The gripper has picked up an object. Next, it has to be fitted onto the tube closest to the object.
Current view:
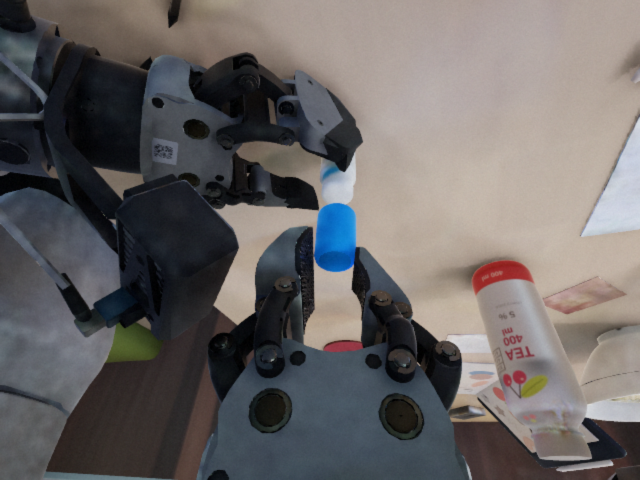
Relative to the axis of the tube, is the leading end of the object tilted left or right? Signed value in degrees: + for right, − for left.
0.5

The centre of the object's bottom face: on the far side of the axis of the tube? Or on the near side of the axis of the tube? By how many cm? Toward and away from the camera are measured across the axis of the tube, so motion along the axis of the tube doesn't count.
Near side, 0.06 cm

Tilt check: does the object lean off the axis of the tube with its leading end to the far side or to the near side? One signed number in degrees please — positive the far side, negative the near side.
2.9

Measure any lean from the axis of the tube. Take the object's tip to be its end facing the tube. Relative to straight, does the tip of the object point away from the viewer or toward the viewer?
away
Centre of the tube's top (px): (337, 195)
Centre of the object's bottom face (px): (336, 217)
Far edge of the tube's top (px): (336, 207)
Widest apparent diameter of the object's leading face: 38 px
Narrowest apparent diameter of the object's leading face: 28 px
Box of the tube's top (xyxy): [321, 183, 353, 207]
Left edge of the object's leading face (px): (317, 216)
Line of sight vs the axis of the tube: 42.8°

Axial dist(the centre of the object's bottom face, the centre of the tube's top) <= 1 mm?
No
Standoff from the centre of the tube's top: 2.09 cm
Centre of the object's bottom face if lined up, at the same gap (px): (336, 217)
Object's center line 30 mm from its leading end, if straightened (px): (335, 255)
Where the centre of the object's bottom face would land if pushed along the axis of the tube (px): (337, 195)
